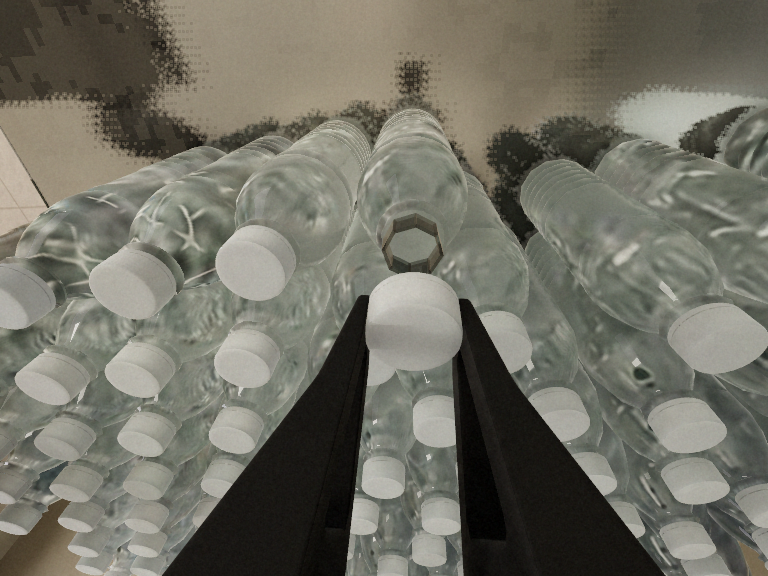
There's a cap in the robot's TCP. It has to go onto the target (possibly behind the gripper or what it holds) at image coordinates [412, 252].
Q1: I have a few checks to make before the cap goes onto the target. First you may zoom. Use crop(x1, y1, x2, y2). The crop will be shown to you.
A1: crop(270, 130, 490, 350)
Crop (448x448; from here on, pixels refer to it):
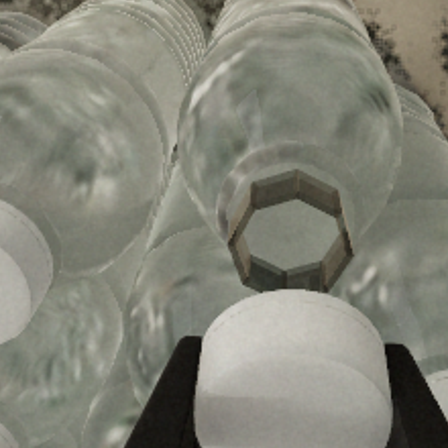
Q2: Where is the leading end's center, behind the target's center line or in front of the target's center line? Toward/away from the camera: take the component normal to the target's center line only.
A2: behind
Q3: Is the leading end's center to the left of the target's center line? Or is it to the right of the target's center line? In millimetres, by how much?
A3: 0 mm
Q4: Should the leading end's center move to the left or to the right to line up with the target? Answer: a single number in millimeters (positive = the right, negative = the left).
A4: 0
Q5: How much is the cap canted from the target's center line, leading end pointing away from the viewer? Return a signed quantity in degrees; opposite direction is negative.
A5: -5
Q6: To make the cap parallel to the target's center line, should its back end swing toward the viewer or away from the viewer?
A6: toward
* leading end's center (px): (291, 361)
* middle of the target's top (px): (290, 249)
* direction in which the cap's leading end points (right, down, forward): [0.06, -0.62, 0.78]
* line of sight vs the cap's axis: 42°
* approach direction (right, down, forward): [0.06, -0.55, 0.83]
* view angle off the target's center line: 28°
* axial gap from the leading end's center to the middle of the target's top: 27 mm
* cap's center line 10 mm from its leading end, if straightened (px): (291, 404)
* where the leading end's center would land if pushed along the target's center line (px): (290, 274)
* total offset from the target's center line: 5 mm
